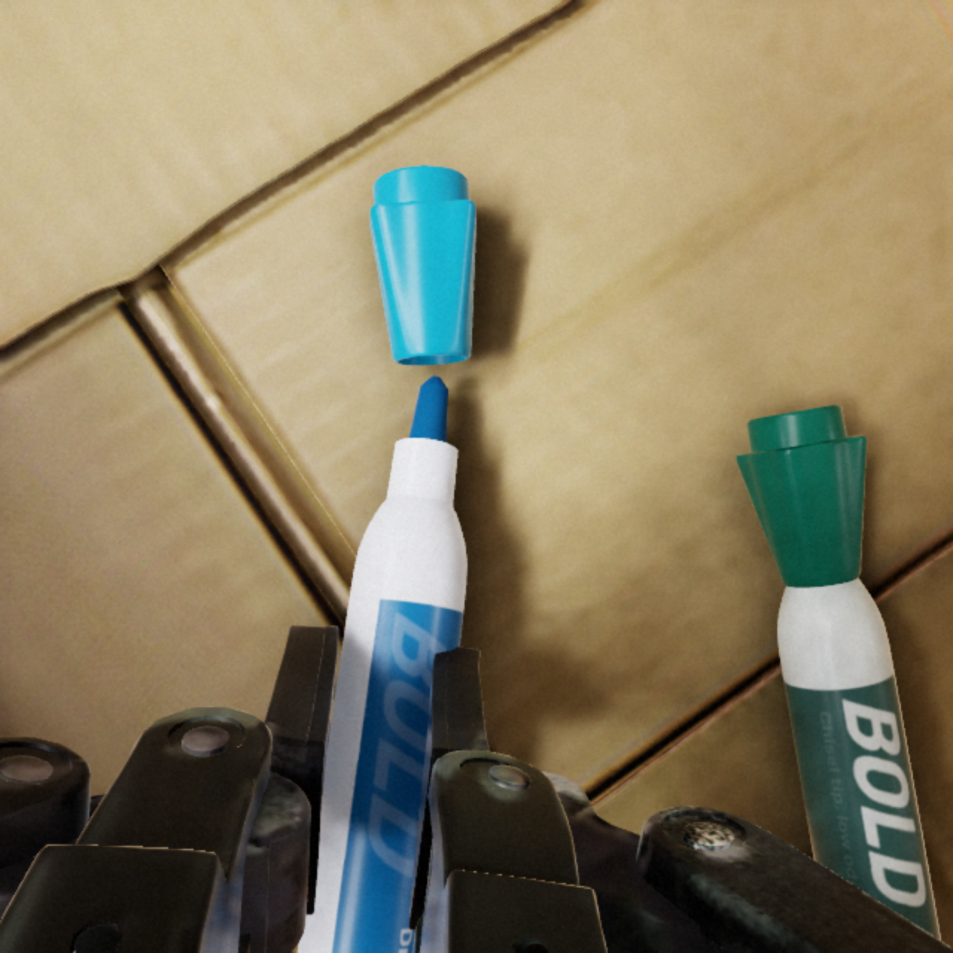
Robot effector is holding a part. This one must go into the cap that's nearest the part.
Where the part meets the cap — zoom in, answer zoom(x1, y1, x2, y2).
zoom(290, 310, 530, 550)
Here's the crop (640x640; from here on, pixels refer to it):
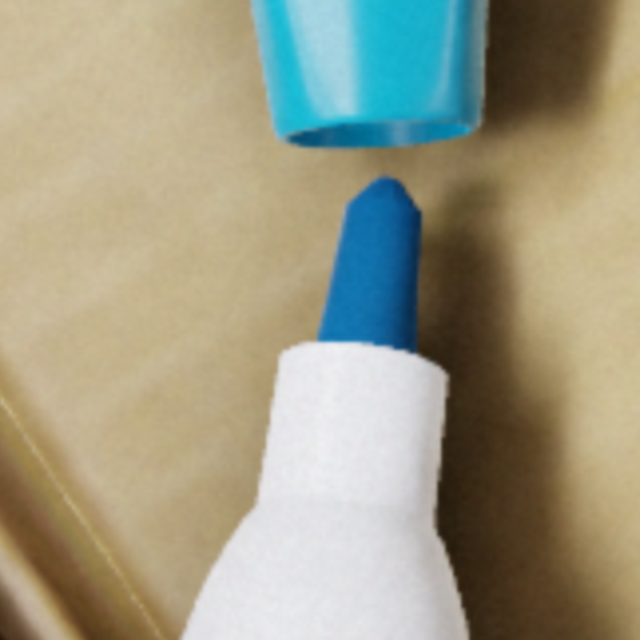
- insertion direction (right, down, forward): [-0.06, -1.00, 0.00]
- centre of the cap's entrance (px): (378, 134)
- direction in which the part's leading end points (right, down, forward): [0.11, -0.96, 0.26]
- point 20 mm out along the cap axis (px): (400, 468)

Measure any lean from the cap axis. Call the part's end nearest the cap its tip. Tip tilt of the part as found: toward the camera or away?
As found, the tip is tilted 15° away from the camera.
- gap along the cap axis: 2.5 mm
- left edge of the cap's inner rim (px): (285, 140)

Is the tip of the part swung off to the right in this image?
Yes.

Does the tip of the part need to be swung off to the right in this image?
No.
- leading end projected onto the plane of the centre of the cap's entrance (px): (385, 140)
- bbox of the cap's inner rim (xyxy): [287, 120, 470, 147]
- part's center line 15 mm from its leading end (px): (357, 417)
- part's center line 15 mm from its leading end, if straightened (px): (403, 427)
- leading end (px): (387, 181)
